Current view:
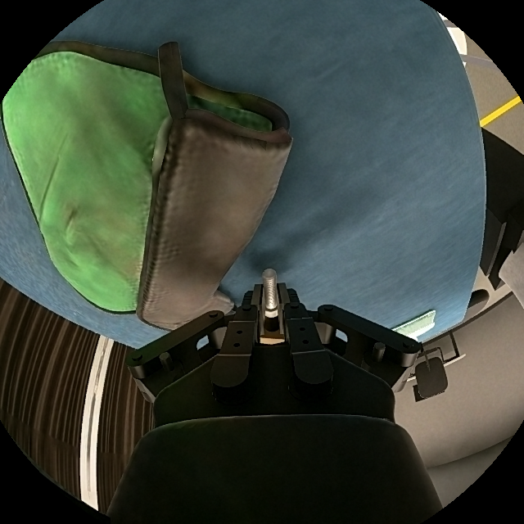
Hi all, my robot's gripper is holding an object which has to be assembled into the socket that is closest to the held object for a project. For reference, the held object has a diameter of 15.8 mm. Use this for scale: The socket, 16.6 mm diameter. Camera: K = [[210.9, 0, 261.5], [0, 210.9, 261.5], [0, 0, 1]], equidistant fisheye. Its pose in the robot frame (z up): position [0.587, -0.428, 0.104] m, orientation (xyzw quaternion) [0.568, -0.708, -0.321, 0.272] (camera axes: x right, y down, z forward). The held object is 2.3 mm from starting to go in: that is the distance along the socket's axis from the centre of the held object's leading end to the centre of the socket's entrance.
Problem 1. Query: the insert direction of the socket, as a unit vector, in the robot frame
[-1.00, 0.00, 0.00]

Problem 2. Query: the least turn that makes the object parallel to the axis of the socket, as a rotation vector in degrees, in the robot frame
[0, -3, 8]

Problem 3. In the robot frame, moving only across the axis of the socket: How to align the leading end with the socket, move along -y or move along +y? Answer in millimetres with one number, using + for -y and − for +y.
0.2

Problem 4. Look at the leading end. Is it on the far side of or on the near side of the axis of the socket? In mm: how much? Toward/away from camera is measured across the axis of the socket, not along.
far side, 10.6 mm

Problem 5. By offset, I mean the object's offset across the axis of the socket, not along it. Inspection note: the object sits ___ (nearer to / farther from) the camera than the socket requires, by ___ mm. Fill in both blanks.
Farther from, 10.6 mm

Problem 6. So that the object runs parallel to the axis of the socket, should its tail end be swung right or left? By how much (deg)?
left, 9°

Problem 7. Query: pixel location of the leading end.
(271, 309)

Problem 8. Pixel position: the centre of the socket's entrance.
(272, 322)

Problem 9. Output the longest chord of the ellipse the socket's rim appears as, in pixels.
20 px

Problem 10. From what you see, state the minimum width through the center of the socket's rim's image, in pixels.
18 px

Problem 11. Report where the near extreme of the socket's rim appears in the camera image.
(276, 330)

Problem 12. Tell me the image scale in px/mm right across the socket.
1.2

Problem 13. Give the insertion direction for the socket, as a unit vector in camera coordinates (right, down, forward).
[0.21, 0.63, 0.75]

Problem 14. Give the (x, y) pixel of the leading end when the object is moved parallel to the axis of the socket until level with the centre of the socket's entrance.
(271, 311)

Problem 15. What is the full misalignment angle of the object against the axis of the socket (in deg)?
9°
